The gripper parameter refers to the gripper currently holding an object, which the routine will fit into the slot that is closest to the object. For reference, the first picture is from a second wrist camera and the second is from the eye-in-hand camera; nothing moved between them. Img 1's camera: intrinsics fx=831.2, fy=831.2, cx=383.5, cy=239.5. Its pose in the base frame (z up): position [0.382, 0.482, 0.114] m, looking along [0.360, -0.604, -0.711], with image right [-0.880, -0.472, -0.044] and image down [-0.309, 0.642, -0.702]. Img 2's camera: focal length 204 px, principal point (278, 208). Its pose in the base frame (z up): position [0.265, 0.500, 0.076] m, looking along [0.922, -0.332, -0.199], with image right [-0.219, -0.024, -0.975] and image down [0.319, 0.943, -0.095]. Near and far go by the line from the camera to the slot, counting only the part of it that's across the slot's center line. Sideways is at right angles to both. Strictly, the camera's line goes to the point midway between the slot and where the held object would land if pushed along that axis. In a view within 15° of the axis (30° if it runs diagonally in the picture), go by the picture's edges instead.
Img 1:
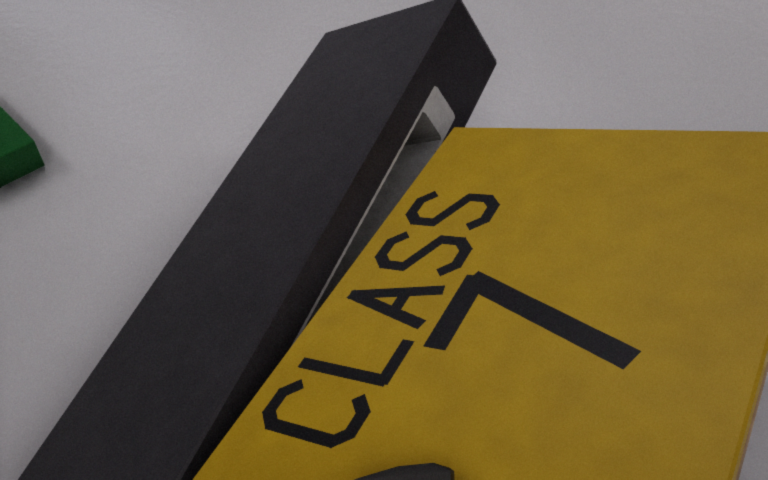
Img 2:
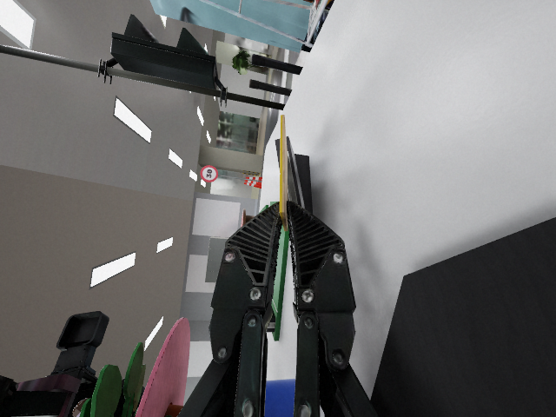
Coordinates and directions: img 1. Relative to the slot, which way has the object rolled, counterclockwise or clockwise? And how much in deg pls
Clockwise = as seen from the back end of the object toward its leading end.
9° clockwise
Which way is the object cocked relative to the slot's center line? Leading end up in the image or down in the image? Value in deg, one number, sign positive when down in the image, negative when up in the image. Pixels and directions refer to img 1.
-8
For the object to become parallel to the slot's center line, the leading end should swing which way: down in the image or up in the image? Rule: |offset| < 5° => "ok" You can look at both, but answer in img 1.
down
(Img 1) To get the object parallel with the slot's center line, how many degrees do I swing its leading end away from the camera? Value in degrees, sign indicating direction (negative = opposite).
7
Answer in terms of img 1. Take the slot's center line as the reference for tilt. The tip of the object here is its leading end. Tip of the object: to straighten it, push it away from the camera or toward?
Away
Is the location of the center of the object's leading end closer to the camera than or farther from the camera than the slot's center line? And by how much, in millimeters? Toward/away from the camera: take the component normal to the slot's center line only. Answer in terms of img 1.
3.5 mm closer
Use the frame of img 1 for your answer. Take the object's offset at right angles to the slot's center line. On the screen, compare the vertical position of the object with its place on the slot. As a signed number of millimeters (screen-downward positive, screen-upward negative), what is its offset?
-2.5 mm
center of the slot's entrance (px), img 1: (329, 318)
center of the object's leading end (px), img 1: (334, 299)
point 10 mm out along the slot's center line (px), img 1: (387, 319)
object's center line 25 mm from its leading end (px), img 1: (516, 329)
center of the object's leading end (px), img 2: (285, 190)
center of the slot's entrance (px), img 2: (291, 191)
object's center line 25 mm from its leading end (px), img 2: (284, 177)
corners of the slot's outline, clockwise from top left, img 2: (282, 157), (288, 155), (302, 231), (295, 232)
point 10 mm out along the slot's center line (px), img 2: (289, 186)
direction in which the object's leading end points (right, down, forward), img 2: [0.08, 0.33, 0.94]
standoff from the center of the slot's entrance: 4.3 mm
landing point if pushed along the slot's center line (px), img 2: (287, 192)
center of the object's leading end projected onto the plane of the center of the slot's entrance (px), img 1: (310, 299)
